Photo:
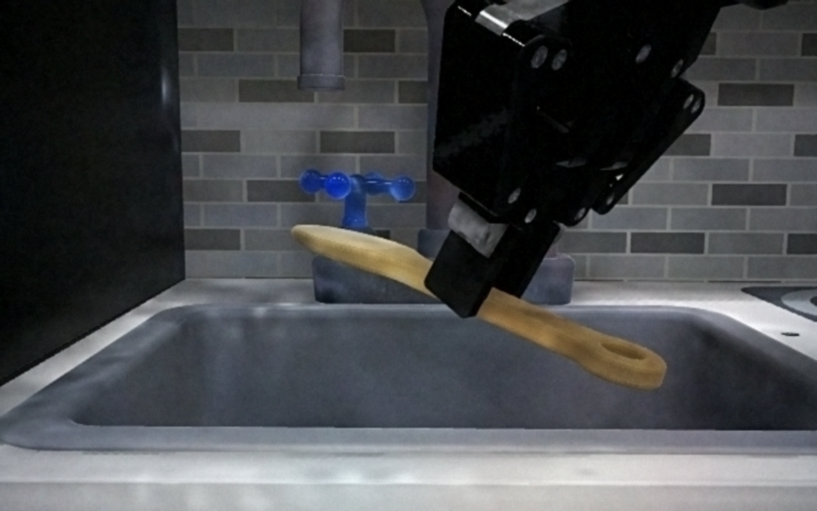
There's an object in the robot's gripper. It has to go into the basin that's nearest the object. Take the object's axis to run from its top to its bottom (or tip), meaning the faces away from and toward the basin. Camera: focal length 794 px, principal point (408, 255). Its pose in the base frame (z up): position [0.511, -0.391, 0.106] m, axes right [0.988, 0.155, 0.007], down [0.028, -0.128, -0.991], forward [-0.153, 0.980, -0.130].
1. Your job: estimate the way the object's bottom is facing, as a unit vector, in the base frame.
[-0.24, 0.05, -0.97]
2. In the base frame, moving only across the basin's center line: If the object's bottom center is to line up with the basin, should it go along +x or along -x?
+x
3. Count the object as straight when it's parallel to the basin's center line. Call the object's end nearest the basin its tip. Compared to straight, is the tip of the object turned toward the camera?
No
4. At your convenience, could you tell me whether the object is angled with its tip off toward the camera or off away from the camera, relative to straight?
Away
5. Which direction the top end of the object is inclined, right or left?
It is inclined to the right.
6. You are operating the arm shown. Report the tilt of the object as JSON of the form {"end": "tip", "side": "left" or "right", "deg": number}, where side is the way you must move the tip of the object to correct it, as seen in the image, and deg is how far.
{"end": "tip", "side": "right", "deg": 14}
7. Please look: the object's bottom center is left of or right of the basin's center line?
Left
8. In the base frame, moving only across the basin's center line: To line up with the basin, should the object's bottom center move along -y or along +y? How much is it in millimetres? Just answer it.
-y, 2 mm
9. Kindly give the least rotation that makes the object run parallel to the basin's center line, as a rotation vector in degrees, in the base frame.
[-3, -14, 0]
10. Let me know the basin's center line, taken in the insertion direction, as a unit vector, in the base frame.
[0.00, 0.00, -1.00]
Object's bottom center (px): (450, 298)
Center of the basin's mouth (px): (453, 352)
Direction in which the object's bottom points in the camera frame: [-0.24, 0.95, 0.21]
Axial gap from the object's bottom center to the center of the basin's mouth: 20 mm
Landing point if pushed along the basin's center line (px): (449, 351)
